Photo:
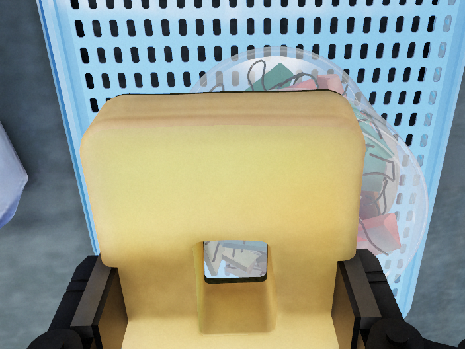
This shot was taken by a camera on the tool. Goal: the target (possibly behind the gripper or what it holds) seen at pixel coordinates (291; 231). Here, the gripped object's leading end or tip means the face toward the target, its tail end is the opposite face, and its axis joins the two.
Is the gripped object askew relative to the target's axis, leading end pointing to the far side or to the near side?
Near side
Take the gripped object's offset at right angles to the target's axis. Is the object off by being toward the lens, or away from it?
Toward the lens, 2 mm.
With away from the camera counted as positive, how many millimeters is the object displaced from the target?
-2 mm
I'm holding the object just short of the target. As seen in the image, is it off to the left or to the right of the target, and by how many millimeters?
To the left, 22 mm
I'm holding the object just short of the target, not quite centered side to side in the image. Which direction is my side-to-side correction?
Rightward.
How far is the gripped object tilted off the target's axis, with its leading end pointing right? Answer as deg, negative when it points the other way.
1
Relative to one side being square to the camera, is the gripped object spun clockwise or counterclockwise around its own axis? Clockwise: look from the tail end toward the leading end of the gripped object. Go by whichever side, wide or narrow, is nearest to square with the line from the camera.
Counterclockwise
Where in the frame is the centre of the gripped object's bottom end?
(230, 240)
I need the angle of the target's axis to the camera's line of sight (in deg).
38°
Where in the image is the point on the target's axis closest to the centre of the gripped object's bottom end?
(293, 238)
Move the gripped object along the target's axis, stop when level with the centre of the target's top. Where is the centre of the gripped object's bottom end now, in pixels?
(230, 232)
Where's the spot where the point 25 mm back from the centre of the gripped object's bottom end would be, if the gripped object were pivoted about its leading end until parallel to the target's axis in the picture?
(231, 293)
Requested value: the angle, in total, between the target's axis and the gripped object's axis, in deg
2°
